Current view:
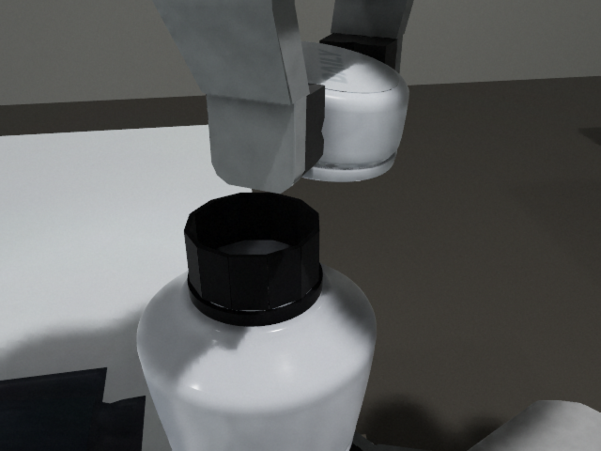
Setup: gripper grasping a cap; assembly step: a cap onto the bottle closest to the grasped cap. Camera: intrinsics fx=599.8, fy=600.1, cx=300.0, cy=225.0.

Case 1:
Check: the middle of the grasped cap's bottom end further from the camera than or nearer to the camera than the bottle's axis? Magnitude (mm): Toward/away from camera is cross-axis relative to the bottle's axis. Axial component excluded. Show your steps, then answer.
Leading end at (312, 141), bottle at (253, 221)
Gap along the axis ≈ 20.5 mm
Pushed straight on, it lands at (311, 216)
Its miss has a component of 3.4 px further from the camera
Scale that way ≈ 1.89 px/mm
Offset = 3.4 / 1.89 = 1.8 mm
Final answer: further, 1.8 mm
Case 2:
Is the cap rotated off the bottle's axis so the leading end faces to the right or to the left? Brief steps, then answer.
Leading end at (312, 141)
10 mm back along its center line: (320, 102)
If it were straight, that would be at (312, 100)
The difference has a component of 7.9 px to the right
At about 4.33 px/mm, that's 7.9 / 4.33 = 1.8 mm
Its top leans asin(1.8 / 10) = 10° that way, so its leading end points to the left
Final answer: left
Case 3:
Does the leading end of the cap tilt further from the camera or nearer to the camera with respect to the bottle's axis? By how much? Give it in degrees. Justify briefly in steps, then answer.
If it were straight, the cap would be seen about 69° from end-on
It's seen about 66° from end-on
Its top leans 69 - 66 = 3° nearer to the camera, so its leading end points further from the camera
Final answer: further, 3°
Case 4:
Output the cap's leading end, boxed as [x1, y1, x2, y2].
[228, 107, 393, 183]
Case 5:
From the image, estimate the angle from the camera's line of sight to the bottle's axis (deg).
61°
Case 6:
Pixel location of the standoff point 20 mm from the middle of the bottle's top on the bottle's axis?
(249, 147)
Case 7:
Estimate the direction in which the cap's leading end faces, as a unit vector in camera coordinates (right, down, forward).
[-0.18, 0.83, 0.53]
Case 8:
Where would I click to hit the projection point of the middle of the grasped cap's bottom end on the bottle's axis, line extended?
(249, 145)
